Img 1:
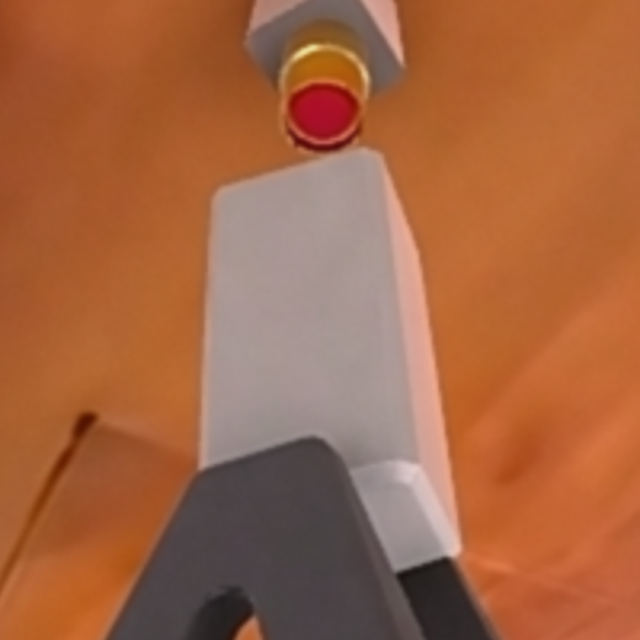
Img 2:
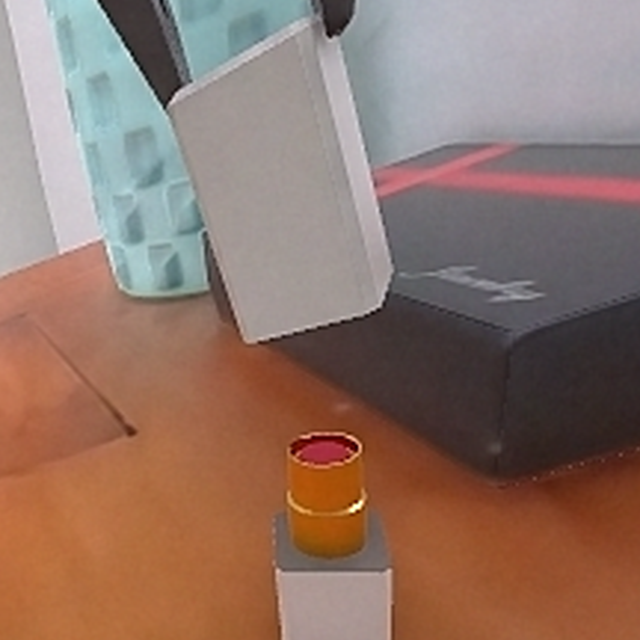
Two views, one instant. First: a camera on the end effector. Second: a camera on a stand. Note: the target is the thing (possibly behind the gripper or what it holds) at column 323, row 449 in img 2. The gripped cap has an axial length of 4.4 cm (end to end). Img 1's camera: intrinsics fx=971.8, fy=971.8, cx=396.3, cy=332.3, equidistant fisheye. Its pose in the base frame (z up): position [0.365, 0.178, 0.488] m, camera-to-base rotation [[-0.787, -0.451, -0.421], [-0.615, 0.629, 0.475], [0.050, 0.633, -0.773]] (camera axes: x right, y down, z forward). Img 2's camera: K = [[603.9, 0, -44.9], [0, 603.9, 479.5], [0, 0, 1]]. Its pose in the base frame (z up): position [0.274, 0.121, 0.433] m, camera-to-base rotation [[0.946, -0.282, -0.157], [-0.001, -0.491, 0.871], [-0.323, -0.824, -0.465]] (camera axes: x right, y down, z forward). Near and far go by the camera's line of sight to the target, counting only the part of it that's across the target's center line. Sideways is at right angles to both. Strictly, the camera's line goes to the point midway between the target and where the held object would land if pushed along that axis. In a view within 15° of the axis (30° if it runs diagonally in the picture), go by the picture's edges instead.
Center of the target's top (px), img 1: (323, 118)
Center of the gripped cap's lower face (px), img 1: (318, 228)
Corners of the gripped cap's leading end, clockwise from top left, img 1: (206, 191), (377, 143), (422, 263), (268, 302)
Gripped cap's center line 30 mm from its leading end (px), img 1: (329, 427)
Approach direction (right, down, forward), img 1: [-0.05, -0.63, 0.77]
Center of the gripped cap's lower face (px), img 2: (317, 306)
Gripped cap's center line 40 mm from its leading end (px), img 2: (252, 78)
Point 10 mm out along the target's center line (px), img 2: (321, 406)
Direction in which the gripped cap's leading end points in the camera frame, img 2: [0.46, 0.83, 0.33]
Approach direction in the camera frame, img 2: [0.32, 0.82, 0.46]
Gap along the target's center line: 31 mm
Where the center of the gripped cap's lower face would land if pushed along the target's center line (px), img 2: (323, 448)
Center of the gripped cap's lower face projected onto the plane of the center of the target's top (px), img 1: (322, 118)
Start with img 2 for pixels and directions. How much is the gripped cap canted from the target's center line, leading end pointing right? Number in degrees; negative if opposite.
11
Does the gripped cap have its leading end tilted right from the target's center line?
Yes
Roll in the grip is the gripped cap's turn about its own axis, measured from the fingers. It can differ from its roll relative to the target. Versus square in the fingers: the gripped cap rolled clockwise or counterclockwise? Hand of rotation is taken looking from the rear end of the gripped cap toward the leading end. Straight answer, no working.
Clockwise
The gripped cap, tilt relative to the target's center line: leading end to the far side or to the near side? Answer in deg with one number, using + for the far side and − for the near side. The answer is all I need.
-3
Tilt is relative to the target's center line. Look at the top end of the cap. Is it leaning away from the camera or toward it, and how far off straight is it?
Away from the camera, 3 degrees
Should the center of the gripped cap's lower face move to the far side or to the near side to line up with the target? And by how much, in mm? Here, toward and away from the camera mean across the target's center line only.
0 mm
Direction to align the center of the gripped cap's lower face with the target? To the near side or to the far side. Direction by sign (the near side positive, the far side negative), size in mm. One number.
0
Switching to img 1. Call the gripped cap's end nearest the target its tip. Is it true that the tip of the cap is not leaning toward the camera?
No
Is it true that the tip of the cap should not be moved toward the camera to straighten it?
Yes
